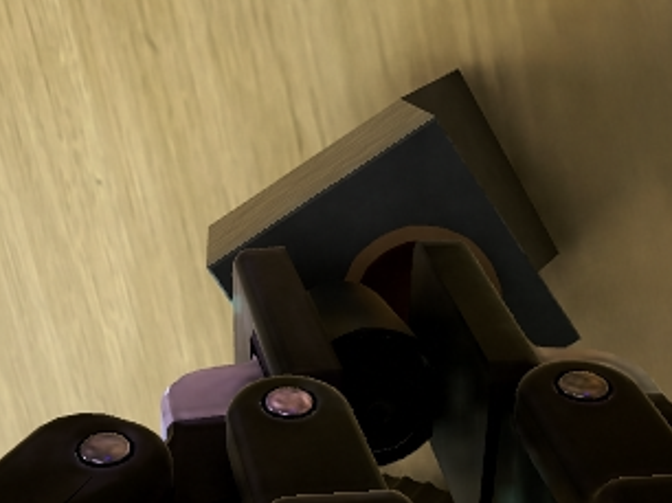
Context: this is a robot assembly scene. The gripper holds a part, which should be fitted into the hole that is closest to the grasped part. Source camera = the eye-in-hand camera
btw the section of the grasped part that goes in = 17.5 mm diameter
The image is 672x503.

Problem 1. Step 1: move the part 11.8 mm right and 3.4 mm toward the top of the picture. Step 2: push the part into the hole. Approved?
Not yet. Tilt the part's tail end 6° left and 7° toward the top of the picture, pivoting on its leading end. Then make that move, and guide it straight in.

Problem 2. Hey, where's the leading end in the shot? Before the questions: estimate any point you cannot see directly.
(337, 332)

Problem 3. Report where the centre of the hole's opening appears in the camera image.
(420, 304)

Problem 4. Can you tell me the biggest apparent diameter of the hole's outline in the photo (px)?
132

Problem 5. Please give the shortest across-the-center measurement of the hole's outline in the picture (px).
125

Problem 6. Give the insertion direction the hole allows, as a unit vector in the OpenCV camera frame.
[0.06, -0.17, 0.98]

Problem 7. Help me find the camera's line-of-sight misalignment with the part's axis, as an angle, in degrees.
23

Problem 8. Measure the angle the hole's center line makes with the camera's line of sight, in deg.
15

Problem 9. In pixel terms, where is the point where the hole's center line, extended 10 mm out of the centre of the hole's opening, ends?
(431, 321)

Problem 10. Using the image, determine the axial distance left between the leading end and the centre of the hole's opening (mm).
3.5

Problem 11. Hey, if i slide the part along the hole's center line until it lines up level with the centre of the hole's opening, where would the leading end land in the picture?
(335, 326)

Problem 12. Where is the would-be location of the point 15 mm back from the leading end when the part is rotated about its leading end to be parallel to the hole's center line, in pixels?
(348, 361)
